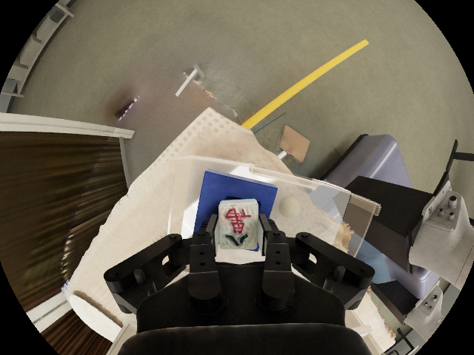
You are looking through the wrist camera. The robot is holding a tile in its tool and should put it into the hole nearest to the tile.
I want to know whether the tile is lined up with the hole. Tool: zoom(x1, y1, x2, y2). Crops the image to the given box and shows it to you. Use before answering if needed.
zoom(180, 150, 280, 250)
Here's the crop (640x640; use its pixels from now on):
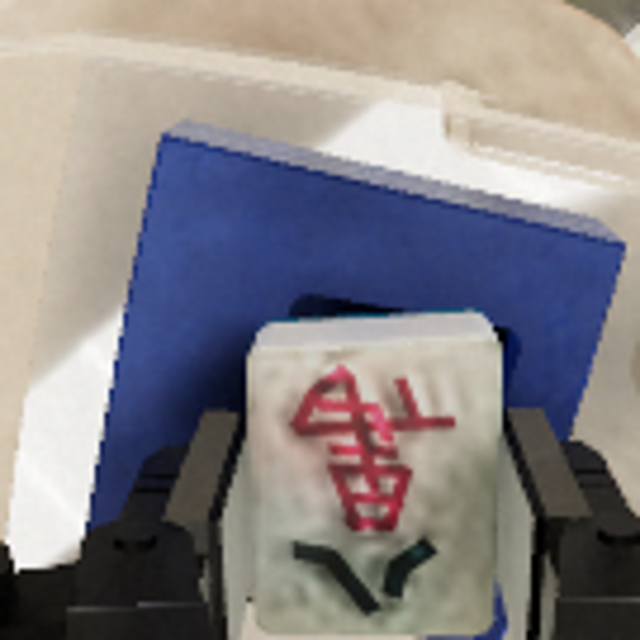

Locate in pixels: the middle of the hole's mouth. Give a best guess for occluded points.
(375, 446)

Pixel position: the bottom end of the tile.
(372, 450)

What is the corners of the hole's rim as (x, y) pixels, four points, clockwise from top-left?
(296, 280), (525, 333), (447, 594), (233, 549)

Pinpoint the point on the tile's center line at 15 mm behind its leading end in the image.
(373, 486)

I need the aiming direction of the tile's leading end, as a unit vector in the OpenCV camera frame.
[0.00, -0.09, 1.00]

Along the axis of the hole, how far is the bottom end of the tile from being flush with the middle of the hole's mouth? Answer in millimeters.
1.8 mm

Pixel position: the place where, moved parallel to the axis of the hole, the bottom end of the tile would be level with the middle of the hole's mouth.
(372, 446)

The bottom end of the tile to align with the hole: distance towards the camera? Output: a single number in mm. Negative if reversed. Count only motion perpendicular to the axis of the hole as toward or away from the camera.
0.0

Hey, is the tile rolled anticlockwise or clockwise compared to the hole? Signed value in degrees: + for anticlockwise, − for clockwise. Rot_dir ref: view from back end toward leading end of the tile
14

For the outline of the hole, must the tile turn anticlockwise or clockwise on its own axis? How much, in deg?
Clockwise, 14 degrees

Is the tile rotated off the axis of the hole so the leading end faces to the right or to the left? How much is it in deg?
0 degrees
